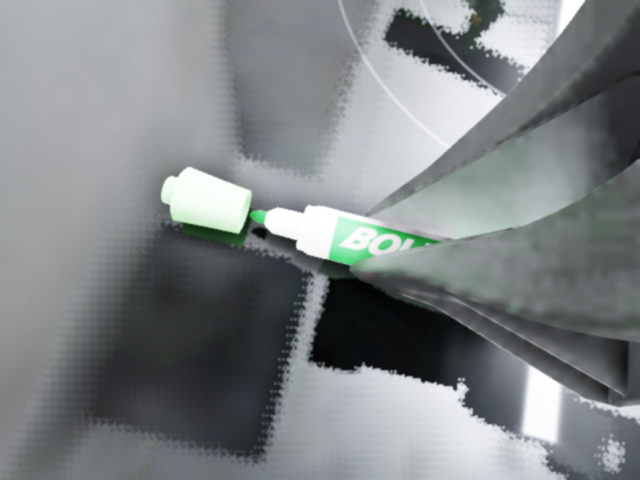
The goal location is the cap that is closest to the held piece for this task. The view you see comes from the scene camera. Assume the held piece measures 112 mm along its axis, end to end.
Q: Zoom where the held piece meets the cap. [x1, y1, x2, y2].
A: [220, 160, 340, 280]
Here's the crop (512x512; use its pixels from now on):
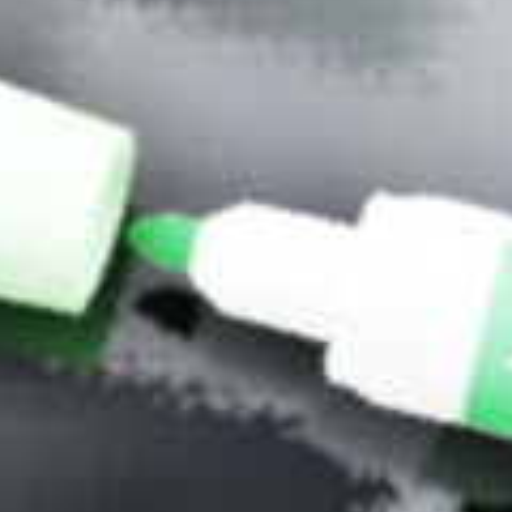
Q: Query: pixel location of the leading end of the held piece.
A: (129, 231)
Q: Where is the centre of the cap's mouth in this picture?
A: (105, 223)
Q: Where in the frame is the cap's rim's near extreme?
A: (92, 219)
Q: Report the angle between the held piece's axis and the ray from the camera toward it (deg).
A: 76 deg
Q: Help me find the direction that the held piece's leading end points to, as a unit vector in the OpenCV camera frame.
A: [-0.97, -0.25, 0.07]
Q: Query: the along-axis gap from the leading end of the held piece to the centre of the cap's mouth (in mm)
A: 2 mm
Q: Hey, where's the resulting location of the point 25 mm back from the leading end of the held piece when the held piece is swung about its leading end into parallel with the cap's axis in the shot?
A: (420, 317)
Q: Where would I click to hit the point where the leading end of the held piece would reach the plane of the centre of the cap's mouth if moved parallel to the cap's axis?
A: (104, 223)
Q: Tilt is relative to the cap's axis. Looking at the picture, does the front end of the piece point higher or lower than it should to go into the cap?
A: lower
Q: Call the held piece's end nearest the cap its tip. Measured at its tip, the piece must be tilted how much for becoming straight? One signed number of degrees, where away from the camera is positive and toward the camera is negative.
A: -7°
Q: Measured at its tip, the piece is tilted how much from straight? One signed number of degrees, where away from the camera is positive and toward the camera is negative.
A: +7°
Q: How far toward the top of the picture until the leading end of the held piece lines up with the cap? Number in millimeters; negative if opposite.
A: 0
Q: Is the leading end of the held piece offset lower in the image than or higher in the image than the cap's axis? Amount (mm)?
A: 0 mm
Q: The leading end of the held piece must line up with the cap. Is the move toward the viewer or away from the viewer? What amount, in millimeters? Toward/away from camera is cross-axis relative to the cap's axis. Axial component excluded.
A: Hard to tell from this view: probably between 4 mm toward and 7 mm away. A closer look or another angle would help.
